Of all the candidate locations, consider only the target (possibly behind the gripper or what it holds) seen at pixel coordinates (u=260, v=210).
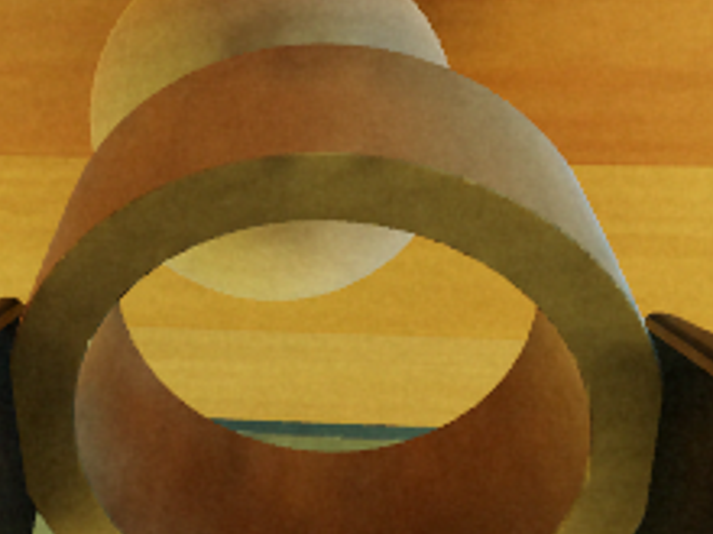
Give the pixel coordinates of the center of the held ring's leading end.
(323, 289)

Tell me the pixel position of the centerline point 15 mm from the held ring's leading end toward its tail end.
(325, 435)

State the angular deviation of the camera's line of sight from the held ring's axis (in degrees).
37 deg

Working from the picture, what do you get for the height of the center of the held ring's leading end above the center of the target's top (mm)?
18.5 mm

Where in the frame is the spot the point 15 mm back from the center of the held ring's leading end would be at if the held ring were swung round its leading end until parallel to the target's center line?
(322, 434)

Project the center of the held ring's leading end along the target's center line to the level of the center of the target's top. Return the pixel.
(323, 167)

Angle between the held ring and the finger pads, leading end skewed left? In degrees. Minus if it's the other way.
0

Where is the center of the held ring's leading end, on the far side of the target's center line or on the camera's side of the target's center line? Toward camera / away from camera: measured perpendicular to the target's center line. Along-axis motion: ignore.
camera's side

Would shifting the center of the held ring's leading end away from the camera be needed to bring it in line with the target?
yes
